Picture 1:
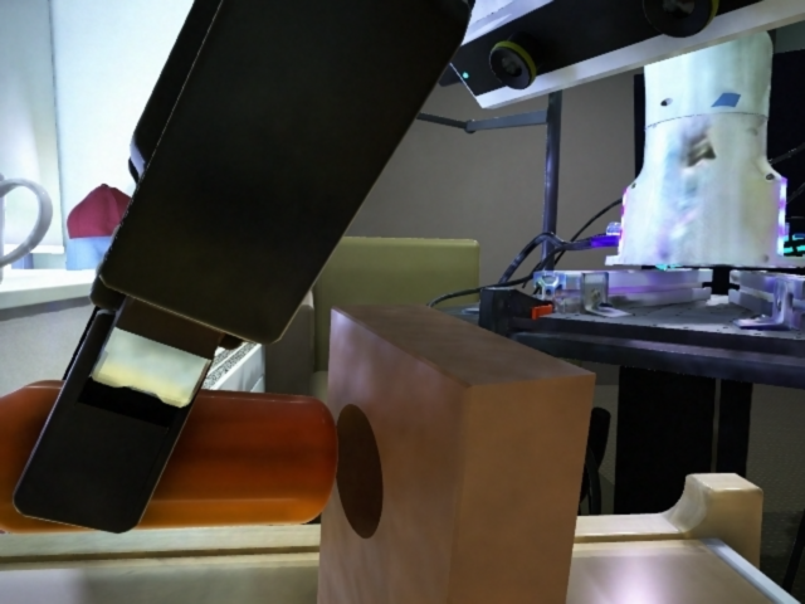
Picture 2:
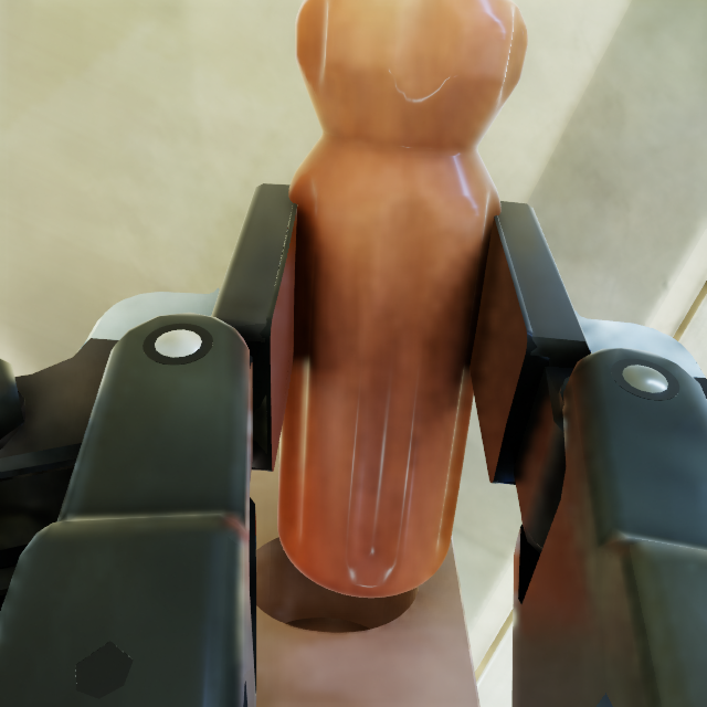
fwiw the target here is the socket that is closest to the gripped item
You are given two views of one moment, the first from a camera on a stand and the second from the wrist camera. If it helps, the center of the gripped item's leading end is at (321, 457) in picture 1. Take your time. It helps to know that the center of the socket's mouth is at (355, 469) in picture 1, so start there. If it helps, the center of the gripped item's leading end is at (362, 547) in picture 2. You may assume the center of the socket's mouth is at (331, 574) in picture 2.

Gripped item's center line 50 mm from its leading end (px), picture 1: (97, 452)
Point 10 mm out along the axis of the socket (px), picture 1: (317, 475)
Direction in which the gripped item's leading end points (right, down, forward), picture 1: [0.88, 0.15, 0.45]
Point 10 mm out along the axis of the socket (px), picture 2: (334, 525)
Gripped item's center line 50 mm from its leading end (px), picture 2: (389, 278)
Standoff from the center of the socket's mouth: 7.2 mm
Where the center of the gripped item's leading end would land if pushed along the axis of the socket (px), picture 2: (359, 582)
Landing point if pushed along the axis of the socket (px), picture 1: (348, 454)
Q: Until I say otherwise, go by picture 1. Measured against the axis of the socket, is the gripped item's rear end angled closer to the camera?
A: Yes
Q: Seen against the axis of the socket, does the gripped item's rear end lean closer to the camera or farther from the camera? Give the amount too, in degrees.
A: Closer, 3°
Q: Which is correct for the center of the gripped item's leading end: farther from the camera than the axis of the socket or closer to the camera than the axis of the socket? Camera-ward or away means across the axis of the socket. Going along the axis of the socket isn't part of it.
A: Farther
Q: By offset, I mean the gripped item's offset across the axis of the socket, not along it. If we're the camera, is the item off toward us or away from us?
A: away from us
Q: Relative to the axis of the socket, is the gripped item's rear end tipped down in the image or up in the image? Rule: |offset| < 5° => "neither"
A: Up
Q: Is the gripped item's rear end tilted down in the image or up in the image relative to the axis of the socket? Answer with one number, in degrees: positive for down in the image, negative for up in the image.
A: -9
